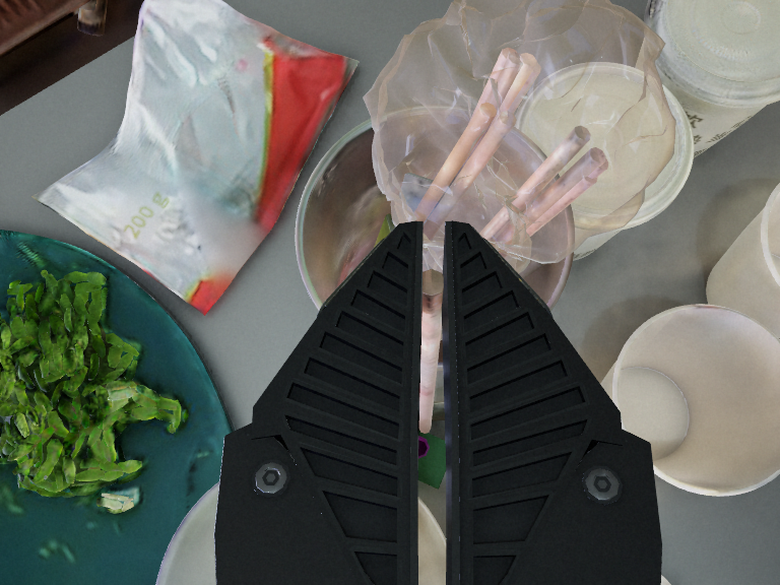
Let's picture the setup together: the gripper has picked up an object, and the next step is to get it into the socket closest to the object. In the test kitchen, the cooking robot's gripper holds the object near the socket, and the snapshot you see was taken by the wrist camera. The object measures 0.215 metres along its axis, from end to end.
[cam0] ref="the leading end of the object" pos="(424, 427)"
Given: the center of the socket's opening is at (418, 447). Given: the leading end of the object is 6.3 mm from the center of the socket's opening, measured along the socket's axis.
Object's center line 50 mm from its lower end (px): (425, 412)
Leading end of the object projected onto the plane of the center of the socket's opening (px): (424, 428)
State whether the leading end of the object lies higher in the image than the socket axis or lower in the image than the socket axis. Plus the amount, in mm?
Higher, 8.9 mm
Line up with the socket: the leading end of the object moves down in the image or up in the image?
Down
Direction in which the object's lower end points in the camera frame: [0.04, 0.31, 0.95]
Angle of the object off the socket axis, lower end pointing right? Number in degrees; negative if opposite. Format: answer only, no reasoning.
-1
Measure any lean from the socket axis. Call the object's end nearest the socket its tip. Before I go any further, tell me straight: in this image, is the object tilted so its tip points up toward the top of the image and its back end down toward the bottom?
No
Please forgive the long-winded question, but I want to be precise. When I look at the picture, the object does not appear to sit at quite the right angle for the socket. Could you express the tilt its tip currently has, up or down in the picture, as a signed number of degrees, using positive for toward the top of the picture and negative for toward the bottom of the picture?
-4°
